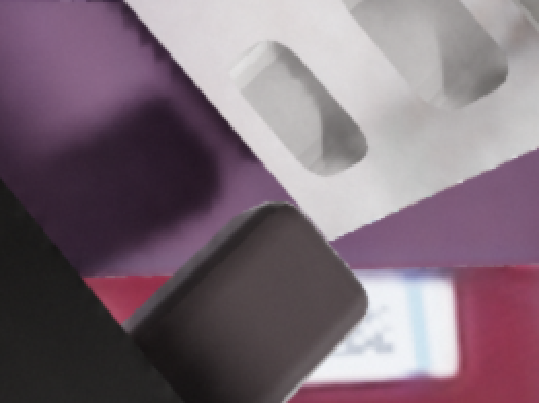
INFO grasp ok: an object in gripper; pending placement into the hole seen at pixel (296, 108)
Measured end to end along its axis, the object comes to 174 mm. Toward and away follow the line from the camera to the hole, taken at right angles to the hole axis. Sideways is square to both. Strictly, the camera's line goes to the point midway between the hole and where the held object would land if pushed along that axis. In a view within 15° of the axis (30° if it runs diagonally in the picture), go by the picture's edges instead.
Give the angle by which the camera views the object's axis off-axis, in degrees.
59°

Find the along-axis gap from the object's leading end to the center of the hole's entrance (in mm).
13 mm

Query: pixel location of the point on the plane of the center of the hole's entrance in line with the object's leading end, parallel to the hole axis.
(360, 202)

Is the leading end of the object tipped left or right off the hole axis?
right

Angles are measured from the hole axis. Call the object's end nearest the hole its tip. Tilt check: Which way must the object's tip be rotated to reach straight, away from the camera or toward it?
The tip must be rotated 2° away from the camera.

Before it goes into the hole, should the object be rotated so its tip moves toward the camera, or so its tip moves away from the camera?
It should be rotated so its tip moves away from the camera.

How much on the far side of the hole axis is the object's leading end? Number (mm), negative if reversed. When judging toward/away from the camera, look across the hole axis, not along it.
+6

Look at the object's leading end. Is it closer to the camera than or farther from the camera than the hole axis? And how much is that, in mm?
farther, 6 mm
